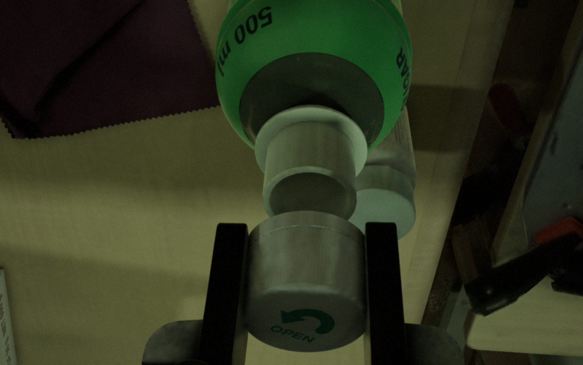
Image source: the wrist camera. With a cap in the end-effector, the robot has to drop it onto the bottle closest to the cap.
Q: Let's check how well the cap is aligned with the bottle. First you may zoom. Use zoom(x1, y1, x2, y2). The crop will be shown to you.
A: zoom(180, 145, 400, 365)
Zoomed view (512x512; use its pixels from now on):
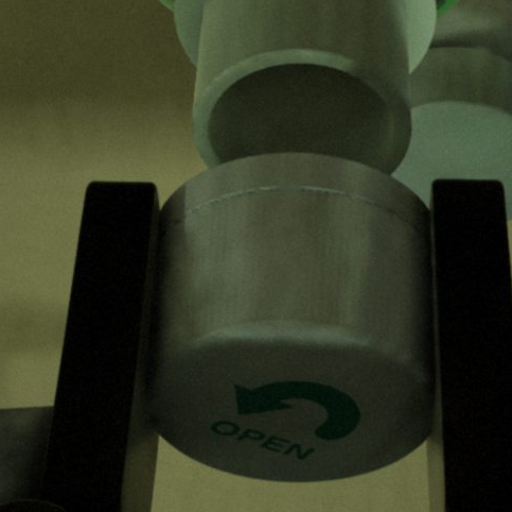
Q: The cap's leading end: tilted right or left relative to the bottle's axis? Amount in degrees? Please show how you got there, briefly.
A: Leading end at (296, 243)
20 mm back along its center line: (291, 406)
If it were straight, that would be at (291, 398)
The difference has a component of 0.5 px right
At about 10.19 px/mm, that's 0.5 / 10.19 = 0.0 mm
Its tail end leans asin(0.0 / 20) = 0° that way
Answer: 0°
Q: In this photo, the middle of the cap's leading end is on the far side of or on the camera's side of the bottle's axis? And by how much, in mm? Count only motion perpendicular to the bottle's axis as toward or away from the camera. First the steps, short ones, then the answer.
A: Leading end at (296, 243), bottle at (301, 133)
Gap along the axis ≈ 15.0 mm
Pushed straight on, it lands at (299, 144)
Its miss has a component of 10.6 px away from the camera
Scale that way ≈ 6.18 px/mm
Offset = 10.6 / 6.18 = 1.7 mm
Answer: Far side, 1.7 mm
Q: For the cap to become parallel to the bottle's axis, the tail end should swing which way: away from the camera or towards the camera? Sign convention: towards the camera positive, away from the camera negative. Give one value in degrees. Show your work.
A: If it were straight, the cap would be seen about 49° from end-on
It's seen about 53° from end-on
Its tail end leans 53 - 49 = 4° away from the camera, so its leading end points towards the camera
Answer: +4
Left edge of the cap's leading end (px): (153, 238)
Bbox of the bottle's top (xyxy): [190, 50, 412, 208]
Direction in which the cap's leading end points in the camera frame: [0.04, -0.73, 0.68]
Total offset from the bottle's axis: 1.7 mm
